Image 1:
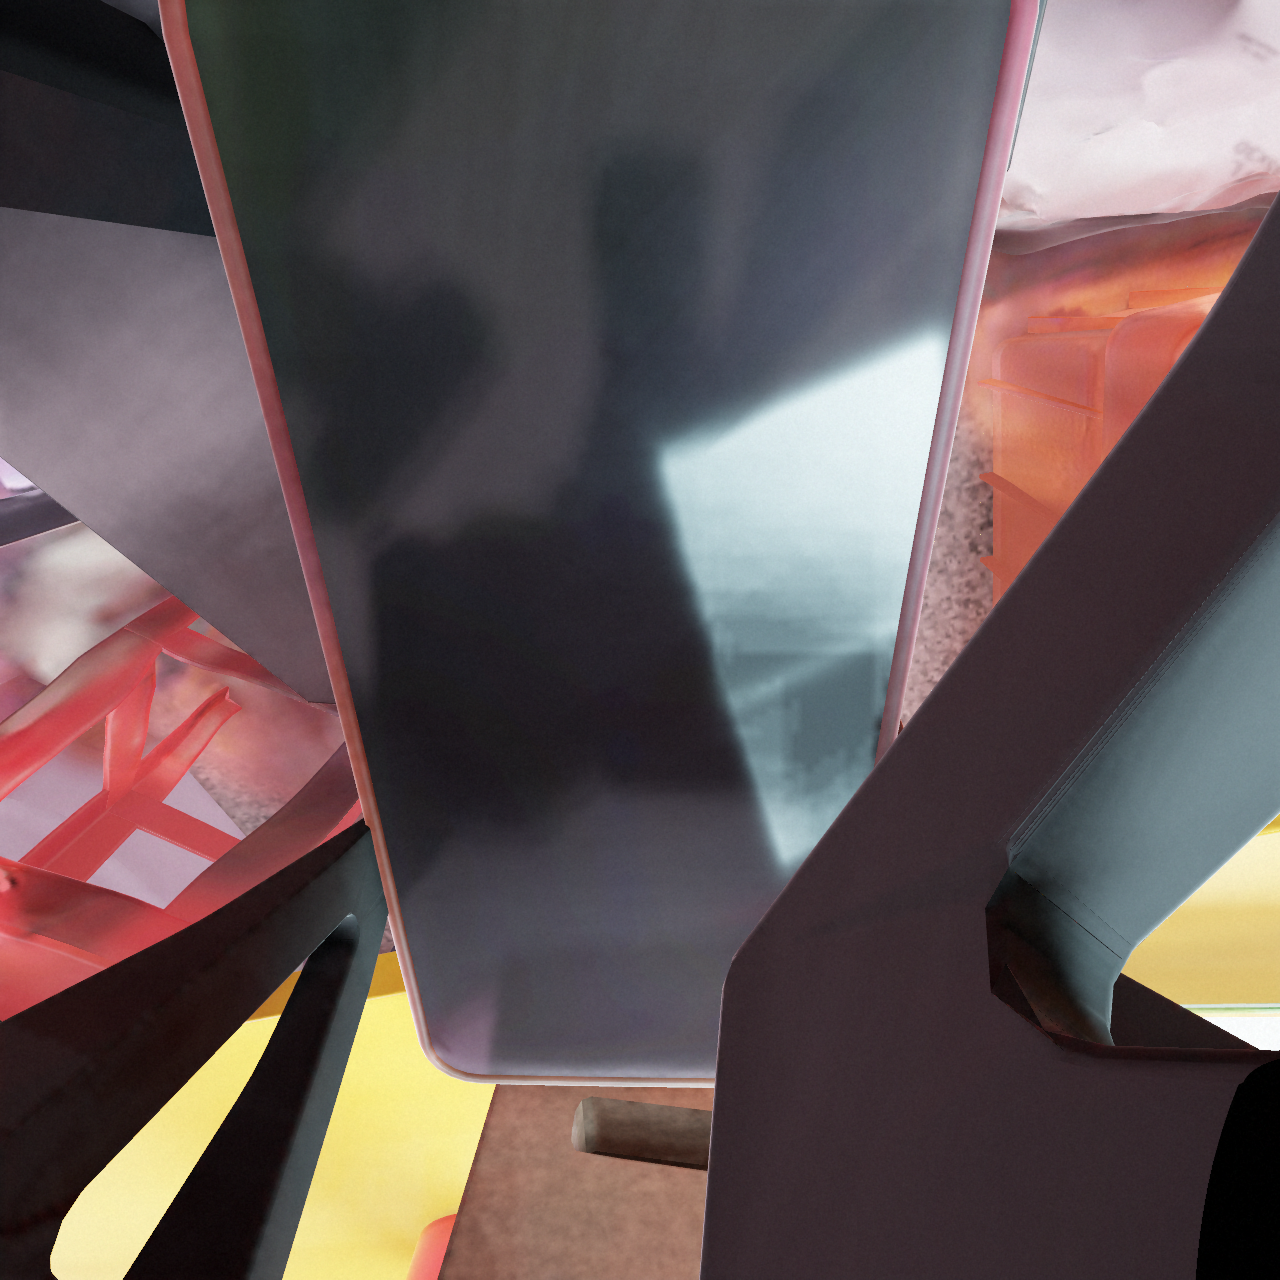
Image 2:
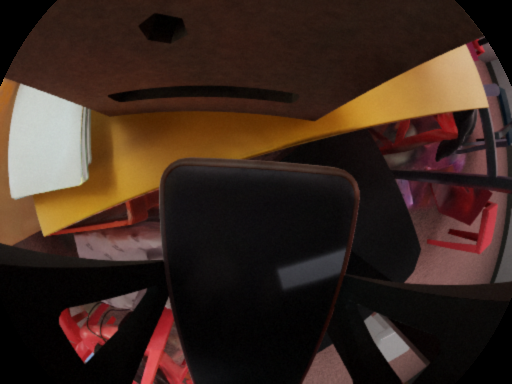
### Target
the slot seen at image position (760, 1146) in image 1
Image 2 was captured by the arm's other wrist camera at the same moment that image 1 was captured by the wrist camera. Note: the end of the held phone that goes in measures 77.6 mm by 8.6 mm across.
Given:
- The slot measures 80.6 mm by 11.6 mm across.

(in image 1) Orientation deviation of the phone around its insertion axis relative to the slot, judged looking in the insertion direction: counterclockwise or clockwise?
counterclockwise
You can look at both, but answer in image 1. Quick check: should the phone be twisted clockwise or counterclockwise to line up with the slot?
clockwise
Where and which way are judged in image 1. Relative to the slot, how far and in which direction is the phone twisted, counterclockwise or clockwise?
It's twisted 6° counterclockwise.
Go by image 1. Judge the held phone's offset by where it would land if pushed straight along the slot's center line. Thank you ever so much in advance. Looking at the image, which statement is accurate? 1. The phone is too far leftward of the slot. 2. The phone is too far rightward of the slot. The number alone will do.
1
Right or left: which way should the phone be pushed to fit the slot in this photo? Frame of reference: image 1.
It should be pushed to the right.
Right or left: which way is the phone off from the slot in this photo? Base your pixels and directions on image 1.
It's off to the left.
